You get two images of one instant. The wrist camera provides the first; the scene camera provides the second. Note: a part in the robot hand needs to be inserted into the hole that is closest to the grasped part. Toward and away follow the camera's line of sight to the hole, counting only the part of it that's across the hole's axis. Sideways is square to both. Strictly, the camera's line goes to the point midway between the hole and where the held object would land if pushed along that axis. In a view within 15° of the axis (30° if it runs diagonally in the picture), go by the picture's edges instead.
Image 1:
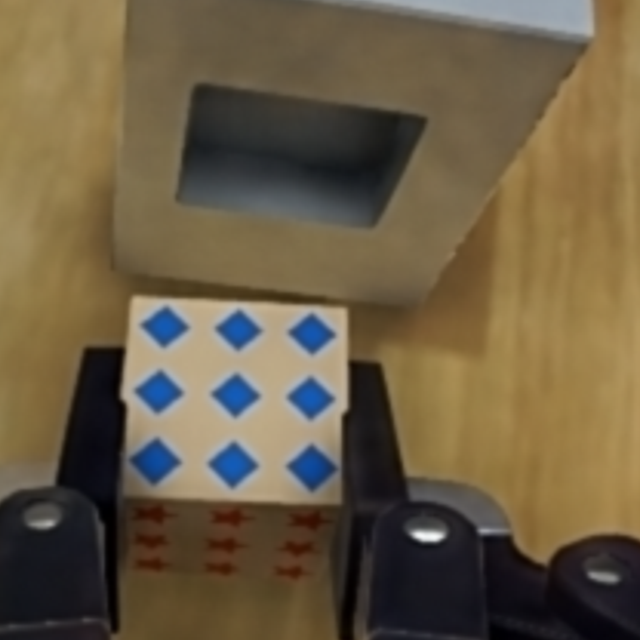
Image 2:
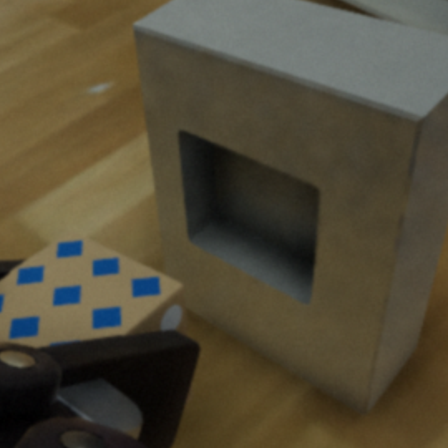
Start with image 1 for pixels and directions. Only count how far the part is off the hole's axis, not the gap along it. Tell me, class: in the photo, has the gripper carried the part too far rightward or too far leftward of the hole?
It has carried it too far leftward.
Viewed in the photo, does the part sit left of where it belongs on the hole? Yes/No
Yes
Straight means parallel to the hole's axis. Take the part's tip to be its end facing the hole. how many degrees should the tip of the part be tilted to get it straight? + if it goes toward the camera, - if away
+6°
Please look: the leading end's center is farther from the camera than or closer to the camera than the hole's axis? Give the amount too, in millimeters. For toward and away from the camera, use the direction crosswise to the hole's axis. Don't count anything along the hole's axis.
Farther, 6 mm
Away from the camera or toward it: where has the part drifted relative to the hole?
Away from it
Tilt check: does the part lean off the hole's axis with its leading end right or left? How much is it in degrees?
0°
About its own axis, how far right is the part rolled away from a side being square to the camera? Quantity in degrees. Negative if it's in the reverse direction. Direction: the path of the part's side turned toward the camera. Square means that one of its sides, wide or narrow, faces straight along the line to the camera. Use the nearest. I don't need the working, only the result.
0
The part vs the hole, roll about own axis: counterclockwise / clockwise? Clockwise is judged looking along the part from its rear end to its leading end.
Counterclockwise
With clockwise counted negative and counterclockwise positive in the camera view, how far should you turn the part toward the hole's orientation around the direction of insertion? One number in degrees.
-5°
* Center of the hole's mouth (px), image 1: (293, 163)
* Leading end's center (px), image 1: (236, 349)
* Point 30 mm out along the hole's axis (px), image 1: (283, 342)
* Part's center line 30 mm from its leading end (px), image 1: (223, 539)
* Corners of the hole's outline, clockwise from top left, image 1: (193, 81), (431, 116), (375, 230), (174, 204)
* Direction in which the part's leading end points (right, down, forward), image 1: [0.04, -0.89, 0.46]
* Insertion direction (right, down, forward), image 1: [0.05, -0.93, 0.36]
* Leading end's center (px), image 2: (135, 311)
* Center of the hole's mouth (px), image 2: (244, 218)
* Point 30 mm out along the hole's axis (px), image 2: (150, 306)
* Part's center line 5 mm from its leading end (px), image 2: (118, 324)
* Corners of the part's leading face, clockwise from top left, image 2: (74, 226), (187, 282), (197, 397), (96, 333)
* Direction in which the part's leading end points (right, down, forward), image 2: [0.70, -0.47, 0.54]
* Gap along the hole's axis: 29 mm
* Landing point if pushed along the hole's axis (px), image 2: (223, 230)
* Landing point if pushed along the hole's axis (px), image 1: (248, 181)
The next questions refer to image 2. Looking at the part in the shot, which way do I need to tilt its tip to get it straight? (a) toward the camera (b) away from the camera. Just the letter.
a
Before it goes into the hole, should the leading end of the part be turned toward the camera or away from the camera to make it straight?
toward
